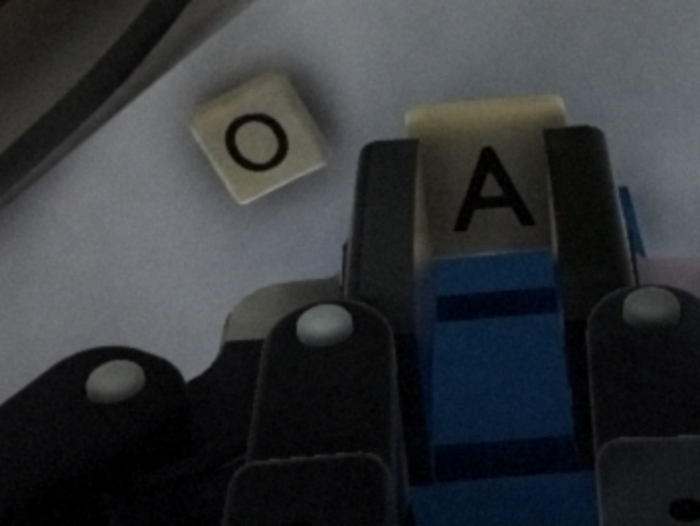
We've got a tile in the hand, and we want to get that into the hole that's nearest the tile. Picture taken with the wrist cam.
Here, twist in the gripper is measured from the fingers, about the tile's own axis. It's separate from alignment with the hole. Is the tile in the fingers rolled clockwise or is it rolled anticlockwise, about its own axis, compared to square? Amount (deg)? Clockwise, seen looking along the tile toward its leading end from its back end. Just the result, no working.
2° anticlockwise
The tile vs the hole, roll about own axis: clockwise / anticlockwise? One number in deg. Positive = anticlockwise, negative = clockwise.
1
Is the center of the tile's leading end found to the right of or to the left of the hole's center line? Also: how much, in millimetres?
0 mm
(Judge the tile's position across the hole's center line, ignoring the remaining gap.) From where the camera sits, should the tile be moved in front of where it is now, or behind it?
behind
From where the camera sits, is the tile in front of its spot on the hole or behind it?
in front
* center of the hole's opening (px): [515, 457]
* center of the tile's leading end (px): [496, 248]
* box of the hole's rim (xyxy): [431, 432, 601, 483]
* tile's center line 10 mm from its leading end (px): [490, 175]
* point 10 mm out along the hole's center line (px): [508, 393]
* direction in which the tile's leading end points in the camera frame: [0.09, 0.95, 0.31]
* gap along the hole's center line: 34 mm
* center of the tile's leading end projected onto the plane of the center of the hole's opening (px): [518, 476]
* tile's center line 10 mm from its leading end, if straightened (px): [489, 175]
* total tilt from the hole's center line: 0°
